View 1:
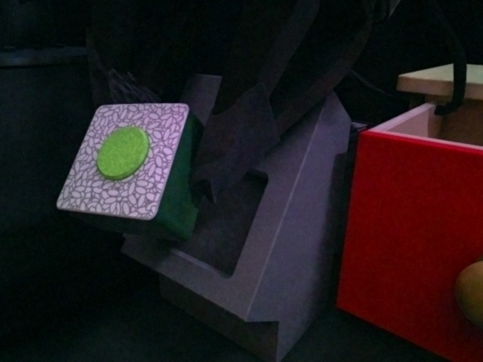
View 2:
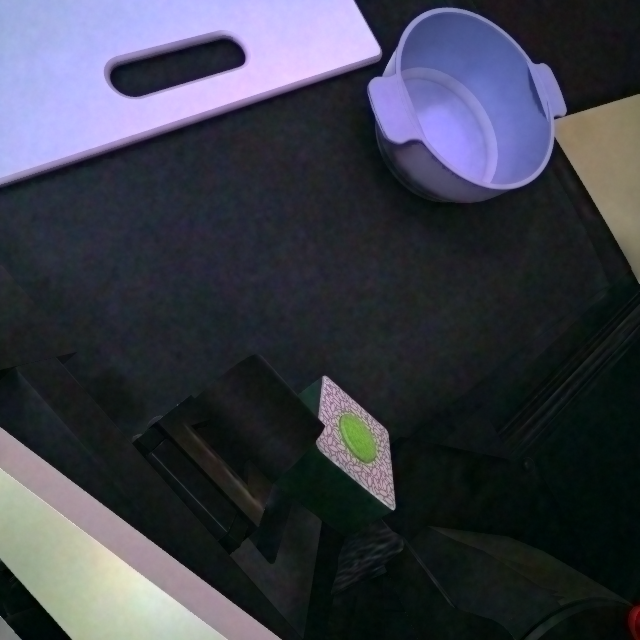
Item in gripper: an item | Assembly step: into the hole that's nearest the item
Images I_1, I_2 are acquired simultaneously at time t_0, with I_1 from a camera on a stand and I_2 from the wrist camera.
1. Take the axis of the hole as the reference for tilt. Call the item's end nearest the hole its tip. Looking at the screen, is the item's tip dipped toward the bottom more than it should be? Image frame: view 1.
Yes
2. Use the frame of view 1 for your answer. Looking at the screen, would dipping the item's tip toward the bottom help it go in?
No
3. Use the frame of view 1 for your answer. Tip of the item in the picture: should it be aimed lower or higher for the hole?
higher
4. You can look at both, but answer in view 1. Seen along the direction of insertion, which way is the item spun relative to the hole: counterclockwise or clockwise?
It's spun counterclockwise.
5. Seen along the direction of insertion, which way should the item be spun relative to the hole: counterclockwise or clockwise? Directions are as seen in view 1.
It should be spun clockwise.
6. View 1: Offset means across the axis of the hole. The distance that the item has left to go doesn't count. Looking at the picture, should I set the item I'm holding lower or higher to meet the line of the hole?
lower
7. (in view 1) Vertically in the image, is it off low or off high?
High
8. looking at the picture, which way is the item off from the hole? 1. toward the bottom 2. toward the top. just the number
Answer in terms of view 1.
2
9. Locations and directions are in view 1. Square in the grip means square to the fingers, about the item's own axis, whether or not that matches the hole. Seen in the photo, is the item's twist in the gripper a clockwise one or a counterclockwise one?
It's a counterclockwise twist.
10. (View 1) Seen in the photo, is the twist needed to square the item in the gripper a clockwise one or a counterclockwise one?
It's a clockwise twist.
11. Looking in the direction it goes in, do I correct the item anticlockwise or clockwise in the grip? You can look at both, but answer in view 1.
clockwise
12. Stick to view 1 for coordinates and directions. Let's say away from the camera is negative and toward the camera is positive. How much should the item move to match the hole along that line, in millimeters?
+5.4 mm
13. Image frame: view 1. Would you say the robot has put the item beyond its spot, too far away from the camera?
Yes
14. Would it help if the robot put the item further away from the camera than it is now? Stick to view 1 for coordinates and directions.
No
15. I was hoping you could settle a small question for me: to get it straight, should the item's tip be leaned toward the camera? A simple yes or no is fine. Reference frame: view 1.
Yes
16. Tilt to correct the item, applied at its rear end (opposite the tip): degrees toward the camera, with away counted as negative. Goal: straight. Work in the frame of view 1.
-6°
